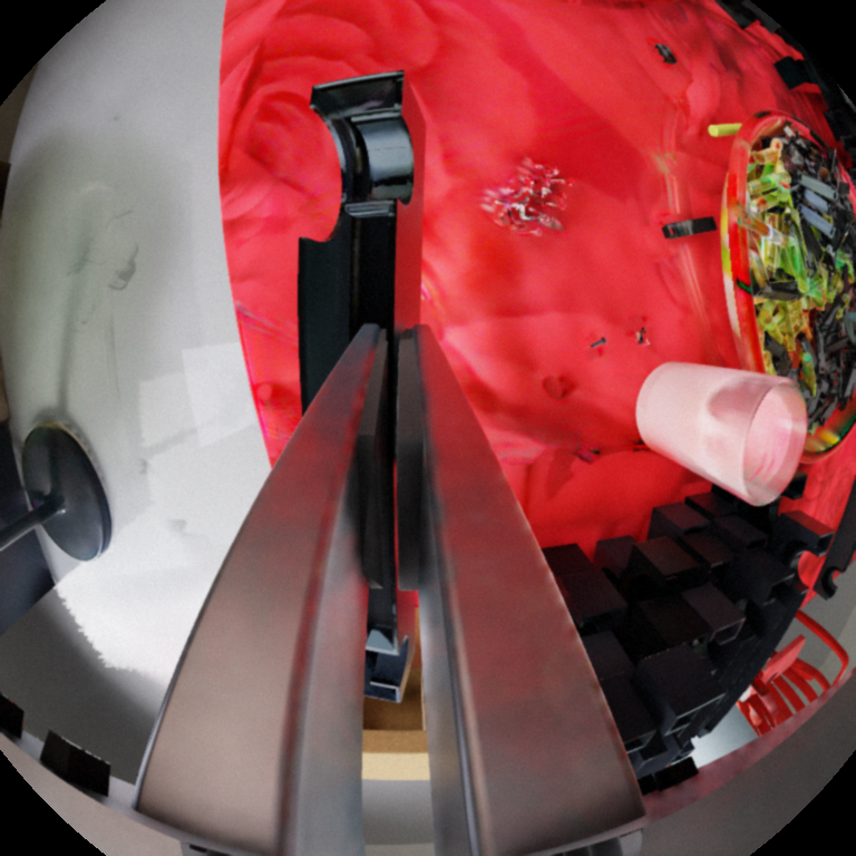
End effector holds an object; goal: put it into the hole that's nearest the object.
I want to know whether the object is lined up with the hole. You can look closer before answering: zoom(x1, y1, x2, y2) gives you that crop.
zoom(260, 530, 510, 780)
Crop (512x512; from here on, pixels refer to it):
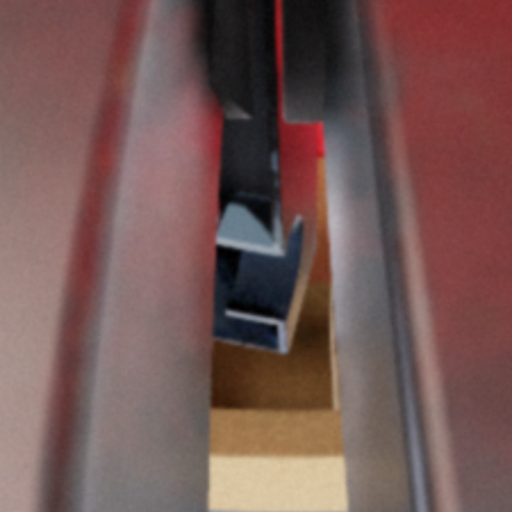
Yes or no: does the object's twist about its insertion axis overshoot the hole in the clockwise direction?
Yes
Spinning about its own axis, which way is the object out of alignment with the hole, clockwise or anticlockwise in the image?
It's out clockwise.
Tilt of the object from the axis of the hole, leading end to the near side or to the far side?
Far side
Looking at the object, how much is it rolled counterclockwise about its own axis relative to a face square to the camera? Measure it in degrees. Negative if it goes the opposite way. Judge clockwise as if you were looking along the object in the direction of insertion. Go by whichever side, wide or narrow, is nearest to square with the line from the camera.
-19
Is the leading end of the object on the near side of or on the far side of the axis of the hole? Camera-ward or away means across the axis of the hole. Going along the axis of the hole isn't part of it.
Far side
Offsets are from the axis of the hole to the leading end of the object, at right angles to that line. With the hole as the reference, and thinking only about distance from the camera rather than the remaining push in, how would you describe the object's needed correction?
Closer to the camera
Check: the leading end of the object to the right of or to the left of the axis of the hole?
Left
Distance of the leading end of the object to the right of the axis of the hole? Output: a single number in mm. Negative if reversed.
-2.4
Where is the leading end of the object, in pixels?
(250, 287)
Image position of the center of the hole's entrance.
(266, 342)
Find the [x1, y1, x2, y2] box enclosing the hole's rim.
[192, 280, 338, 409]
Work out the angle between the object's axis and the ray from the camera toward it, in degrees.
34
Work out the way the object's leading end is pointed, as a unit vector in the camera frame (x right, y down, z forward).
[-0.03, 0.95, 0.31]
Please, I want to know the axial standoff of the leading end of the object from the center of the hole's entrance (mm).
12.0
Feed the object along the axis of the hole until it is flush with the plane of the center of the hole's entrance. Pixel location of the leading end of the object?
(253, 319)
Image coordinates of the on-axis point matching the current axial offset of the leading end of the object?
(264, 311)
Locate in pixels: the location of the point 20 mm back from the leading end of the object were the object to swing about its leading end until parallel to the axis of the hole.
(244, 225)
